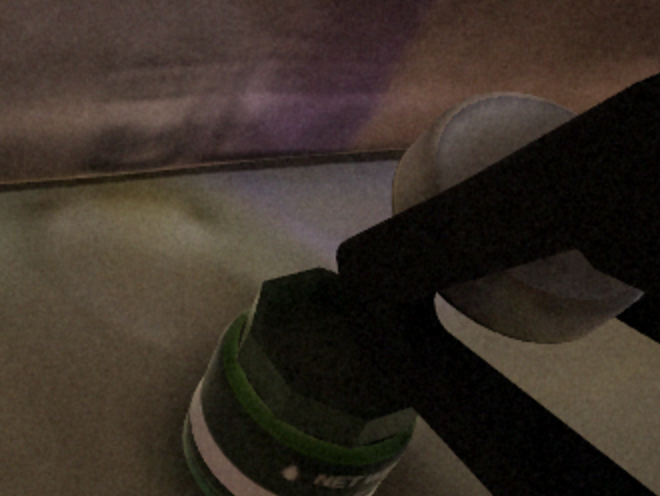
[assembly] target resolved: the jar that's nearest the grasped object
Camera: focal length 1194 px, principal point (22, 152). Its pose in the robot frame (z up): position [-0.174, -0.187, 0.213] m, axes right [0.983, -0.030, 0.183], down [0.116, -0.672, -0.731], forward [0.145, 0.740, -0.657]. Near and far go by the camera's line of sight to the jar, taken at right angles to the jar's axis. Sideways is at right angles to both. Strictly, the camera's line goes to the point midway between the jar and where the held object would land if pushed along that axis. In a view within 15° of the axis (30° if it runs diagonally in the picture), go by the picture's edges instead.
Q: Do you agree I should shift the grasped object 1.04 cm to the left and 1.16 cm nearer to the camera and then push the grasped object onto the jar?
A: No. Tilt the grasped object's top 8° to the left and 12° further from the camera, pivoting on its bottom. Then make that move, and push it straight on.
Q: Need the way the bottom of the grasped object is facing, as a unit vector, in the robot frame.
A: [0.01, 0.25, -0.97]
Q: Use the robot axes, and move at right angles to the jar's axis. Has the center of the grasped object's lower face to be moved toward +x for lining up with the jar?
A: no
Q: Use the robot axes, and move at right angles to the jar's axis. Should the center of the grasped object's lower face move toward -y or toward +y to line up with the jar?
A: -y
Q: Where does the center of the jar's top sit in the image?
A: (342, 339)
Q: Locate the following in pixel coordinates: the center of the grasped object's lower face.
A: (507, 230)
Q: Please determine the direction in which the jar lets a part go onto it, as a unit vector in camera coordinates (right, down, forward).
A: [-0.18, 0.73, 0.66]
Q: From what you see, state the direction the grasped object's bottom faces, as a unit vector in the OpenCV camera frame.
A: [-0.18, 0.54, 0.82]
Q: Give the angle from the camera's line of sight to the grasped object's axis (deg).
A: 44°
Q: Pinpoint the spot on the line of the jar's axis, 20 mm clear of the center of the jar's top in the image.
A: (399, 239)
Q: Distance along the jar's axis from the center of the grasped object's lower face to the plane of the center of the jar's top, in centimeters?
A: 2.10 cm
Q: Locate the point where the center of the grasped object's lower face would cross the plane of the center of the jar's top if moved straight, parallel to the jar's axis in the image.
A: (440, 332)
